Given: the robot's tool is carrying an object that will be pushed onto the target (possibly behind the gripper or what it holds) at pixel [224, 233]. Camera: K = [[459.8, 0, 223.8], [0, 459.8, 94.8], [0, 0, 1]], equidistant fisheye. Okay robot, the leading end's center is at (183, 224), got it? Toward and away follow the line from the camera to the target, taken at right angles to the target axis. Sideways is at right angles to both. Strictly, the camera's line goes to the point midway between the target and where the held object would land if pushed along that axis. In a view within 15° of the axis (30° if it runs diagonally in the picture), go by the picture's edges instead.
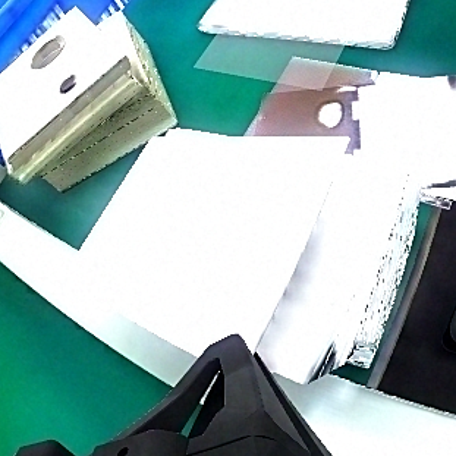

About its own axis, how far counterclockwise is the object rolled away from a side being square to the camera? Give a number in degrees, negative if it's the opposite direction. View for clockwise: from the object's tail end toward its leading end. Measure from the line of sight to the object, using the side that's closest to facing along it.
15.7
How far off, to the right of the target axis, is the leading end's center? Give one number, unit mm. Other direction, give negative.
-11.8
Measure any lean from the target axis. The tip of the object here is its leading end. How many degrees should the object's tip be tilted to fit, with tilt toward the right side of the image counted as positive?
-3.4°
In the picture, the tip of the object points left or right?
right
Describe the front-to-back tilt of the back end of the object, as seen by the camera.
Leaning away from the camera
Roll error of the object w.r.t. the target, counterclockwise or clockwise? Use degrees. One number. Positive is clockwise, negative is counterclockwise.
-1.4
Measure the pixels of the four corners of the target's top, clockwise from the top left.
(170, 126), (395, 175), (308, 387), (82, 270)
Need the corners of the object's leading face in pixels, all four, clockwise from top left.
(153, 138), (350, 138), (241, 378), (65, 278)
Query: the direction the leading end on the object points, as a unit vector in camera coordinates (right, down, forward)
[0.58, 0.66, 0.48]
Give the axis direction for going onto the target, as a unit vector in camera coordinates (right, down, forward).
[0.39, 0.63, 0.67]
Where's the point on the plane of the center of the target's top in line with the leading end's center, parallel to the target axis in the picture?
(202, 242)
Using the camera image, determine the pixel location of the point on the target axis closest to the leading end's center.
(205, 214)
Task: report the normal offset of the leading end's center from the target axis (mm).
13.1
